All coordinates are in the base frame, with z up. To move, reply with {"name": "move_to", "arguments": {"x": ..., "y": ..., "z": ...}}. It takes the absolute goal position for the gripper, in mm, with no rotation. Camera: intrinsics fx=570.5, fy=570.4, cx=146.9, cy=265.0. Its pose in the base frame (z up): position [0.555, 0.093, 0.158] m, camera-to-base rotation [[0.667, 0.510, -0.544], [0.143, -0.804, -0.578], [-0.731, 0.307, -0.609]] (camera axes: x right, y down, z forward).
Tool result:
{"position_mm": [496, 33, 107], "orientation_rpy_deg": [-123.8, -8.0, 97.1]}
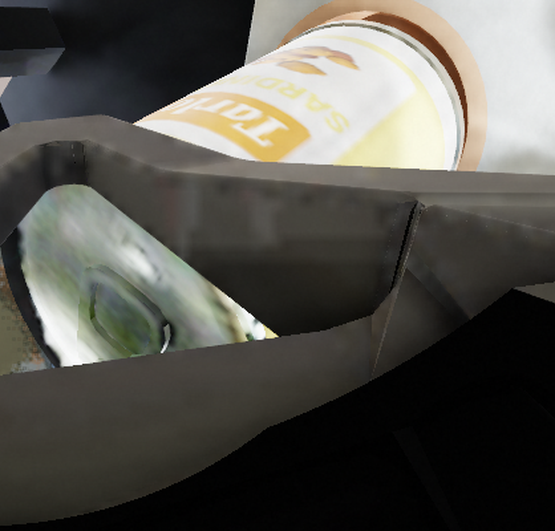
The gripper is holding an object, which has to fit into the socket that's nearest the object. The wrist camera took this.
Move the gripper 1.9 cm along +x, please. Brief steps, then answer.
Now at [496, 33, 107]
Move by [19, 0, 0]
x: 496 + 19 = 515
y: 33 + 0 = 33
z: 107 + 0 = 107
Final answer: {"name": "move_to", "arguments": {"x": 515, "y": 33, "z": 107}}
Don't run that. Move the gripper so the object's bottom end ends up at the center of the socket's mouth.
{"name": "move_to", "arguments": {"x": 492, "y": 31, "z": 96}}
